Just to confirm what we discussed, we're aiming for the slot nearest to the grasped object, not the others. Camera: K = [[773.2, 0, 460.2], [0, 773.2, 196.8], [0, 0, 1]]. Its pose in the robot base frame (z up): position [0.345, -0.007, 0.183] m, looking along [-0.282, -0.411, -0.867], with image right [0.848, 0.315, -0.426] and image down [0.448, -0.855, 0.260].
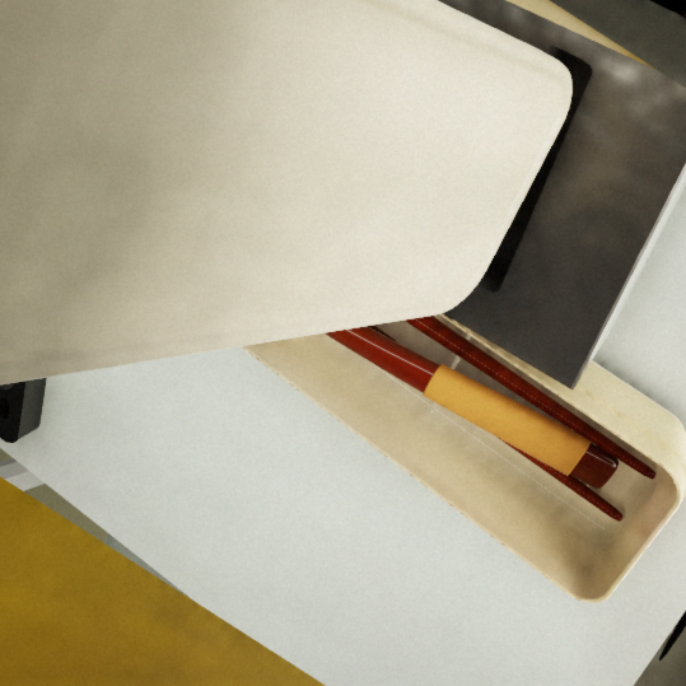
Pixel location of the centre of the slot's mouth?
(522, 178)

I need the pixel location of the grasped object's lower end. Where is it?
(512, 191)

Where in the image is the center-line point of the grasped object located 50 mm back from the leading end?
(355, 174)

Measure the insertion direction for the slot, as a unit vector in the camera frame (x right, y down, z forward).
[0.43, -0.26, 0.87]

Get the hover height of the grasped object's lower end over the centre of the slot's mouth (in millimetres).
9.9 mm

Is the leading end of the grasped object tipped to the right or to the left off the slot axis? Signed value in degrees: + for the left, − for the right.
-7

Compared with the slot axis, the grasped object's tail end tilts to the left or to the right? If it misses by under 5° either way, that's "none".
left

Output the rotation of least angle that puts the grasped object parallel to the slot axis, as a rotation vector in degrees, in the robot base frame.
[13, 13, 0]

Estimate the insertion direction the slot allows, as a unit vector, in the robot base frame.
[0.00, 0.00, -1.00]

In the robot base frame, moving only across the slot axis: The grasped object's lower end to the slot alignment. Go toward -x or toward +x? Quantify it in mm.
-x, 1.6 mm

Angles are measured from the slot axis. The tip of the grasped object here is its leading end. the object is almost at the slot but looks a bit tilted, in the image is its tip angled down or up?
its tip is angled down.

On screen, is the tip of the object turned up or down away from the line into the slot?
down
